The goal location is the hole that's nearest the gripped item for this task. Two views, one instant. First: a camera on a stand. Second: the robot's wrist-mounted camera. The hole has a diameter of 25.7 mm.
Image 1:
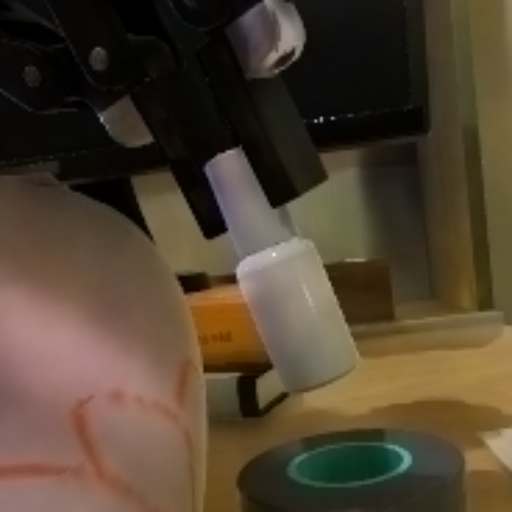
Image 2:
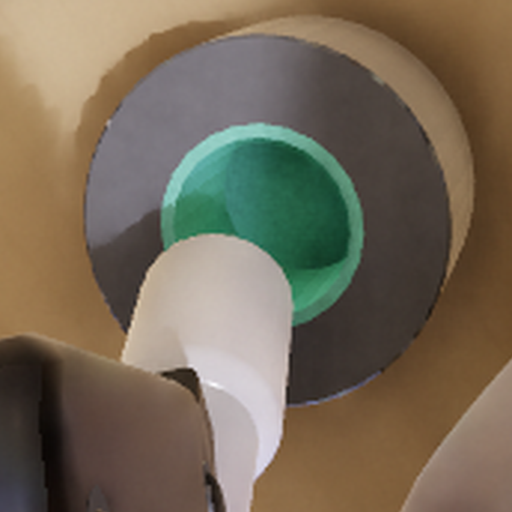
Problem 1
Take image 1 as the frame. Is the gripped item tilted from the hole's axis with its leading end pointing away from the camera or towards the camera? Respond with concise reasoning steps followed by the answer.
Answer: If it were straight, the gripped item would be seen about 79° from end-on
It's seen about 78° from end-on
Its back end leans 79 - 78 = 1° towards the camera, so its leading end points away from the camera
Answer: away

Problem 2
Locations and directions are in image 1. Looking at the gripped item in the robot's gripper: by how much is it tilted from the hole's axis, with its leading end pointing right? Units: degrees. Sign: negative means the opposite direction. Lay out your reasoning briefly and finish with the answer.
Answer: Leading end at [323, 378]
50 mm back along its center line: [243, 182]
If it were straight, that would be at [299, 168]
The difference has a component of 57.4 px left
At about 4.29 px/mm, that's 57.4 / 4.29 = 13.4 mm
Its back end leans asin(13.4 / 50) = 16° that way, so its leading end points right
Answer: 16

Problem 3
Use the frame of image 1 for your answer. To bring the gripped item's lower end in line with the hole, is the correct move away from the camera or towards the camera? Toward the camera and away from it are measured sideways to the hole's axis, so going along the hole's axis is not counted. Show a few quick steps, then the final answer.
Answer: Image 1: leading end at [323, 378], hole at [348, 462]
Image 2: leading end at [217, 300], hole at [260, 229]
Let g be the gap along the axis, d the offset away from image 1's camera, and s the offset to the right in image 1
s ≈ -3.8 mm
In image 1 it looks 20.2 mm out along the axis: 0.94 g + 0.33 d = 20.2
In image 2 it looks 10.3 mm out along the axis: 0.31 g + 0.93 d - 0.18 s = 10.3
Solving: g = 20.2 mm, d = 3.6 mm
Answer: towards
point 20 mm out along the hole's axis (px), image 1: [339, 380]
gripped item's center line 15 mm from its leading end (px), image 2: [206, 356]
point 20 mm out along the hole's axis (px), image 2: [225, 261]
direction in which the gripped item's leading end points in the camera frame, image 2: [0.10, -0.51, 0.85]
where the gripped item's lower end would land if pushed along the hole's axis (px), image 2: [253, 264]
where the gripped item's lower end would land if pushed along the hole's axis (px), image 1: [332, 458]

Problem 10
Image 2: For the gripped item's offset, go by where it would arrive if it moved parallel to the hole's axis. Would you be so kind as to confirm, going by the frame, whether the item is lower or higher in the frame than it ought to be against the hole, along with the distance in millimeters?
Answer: Lower, 5.2 mm
